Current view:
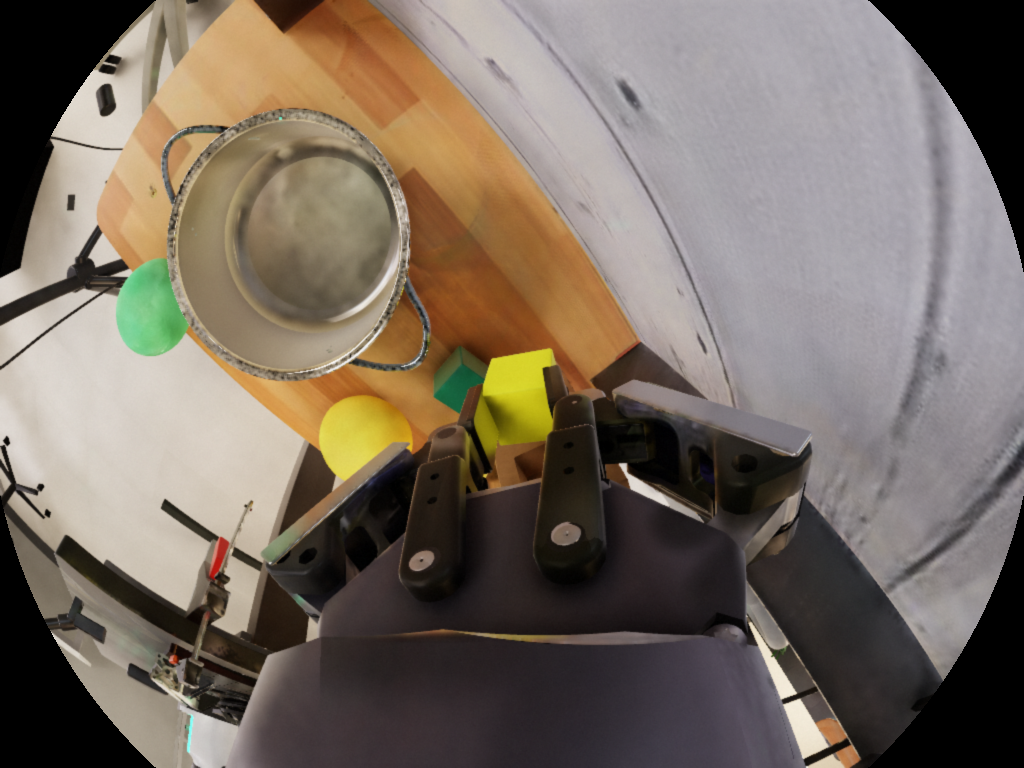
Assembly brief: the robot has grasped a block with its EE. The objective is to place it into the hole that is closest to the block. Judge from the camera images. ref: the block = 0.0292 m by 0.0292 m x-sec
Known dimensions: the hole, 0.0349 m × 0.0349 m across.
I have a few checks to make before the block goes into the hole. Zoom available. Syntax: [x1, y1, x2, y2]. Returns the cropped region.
[420, 290, 660, 530]
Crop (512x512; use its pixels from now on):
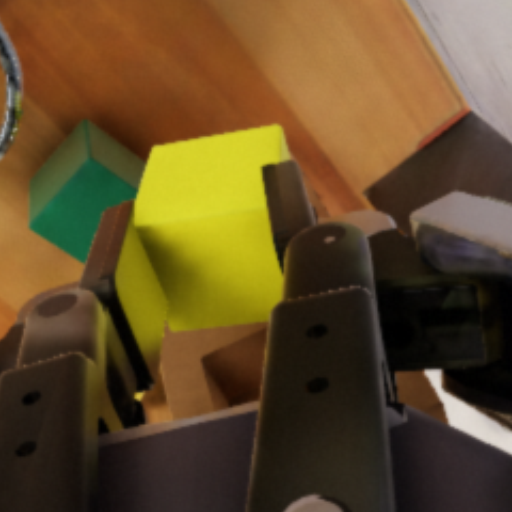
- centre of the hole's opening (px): (285, 376)
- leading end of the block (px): (242, 279)
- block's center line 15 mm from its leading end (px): (225, 227)
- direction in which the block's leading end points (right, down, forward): [0.27, 0.79, 0.55]
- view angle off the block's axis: 50.3°

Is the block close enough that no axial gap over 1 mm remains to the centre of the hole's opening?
no
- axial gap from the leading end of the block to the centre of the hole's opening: 18.5 mm
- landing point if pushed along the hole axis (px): (270, 334)

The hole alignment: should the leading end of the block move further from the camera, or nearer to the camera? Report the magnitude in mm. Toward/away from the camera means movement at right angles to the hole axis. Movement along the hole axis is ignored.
14.4 mm nearer

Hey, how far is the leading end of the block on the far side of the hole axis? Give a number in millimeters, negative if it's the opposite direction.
14.4

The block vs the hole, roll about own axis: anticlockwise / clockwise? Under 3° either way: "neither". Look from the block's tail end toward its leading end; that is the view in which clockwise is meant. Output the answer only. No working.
clockwise

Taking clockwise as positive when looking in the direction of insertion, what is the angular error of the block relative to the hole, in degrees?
18.2°

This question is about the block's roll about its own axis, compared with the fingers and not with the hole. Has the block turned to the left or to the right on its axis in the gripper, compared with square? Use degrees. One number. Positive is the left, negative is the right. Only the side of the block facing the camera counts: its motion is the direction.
10.1

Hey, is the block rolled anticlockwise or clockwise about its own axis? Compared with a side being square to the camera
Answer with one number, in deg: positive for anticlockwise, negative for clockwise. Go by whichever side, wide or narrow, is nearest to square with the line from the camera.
-16.3

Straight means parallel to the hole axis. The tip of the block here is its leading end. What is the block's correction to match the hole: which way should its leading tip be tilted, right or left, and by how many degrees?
Right, 7.1 degrees
